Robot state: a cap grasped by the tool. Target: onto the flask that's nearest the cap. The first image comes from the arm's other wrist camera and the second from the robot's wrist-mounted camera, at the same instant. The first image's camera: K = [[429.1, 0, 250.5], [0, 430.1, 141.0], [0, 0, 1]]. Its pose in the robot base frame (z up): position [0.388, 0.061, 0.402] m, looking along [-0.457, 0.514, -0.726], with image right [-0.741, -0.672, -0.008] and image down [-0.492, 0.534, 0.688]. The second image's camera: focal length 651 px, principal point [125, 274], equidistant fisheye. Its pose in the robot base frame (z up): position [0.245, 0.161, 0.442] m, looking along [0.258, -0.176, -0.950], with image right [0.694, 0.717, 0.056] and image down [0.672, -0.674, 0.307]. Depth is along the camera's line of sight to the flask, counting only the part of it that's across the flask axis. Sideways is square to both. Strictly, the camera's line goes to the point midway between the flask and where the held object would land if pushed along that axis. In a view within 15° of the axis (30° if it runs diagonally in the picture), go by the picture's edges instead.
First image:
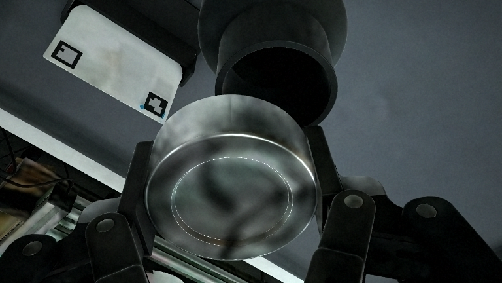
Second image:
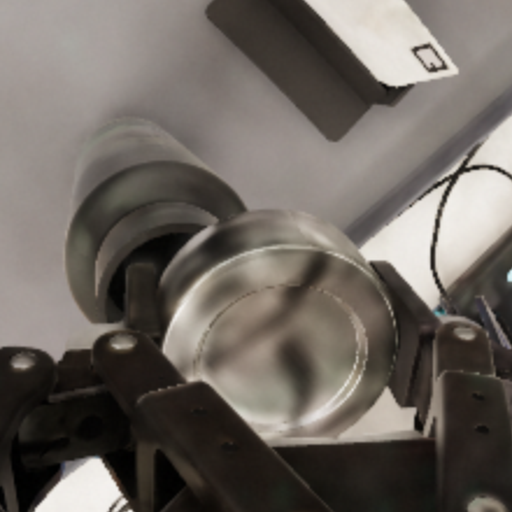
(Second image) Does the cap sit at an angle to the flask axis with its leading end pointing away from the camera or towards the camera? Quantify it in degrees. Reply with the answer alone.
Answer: 5° towards
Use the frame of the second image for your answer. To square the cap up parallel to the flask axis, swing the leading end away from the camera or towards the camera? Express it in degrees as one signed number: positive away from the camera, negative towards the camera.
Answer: 5
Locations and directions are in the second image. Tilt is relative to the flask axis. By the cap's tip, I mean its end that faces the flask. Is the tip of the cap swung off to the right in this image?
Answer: Yes.
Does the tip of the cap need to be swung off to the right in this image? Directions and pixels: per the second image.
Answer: No.
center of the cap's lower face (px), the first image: [231, 162]
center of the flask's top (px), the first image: [276, 94]
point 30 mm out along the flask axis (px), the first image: [279, 147]
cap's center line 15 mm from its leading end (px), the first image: [231, 189]
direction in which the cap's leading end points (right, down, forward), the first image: [-0.05, -0.58, 0.81]
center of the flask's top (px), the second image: [180, 304]
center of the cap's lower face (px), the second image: [265, 314]
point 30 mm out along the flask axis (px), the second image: [196, 346]
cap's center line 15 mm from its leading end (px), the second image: [276, 345]
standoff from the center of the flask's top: 29 mm
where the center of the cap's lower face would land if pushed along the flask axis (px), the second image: [240, 278]
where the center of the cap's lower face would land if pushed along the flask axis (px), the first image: [234, 111]
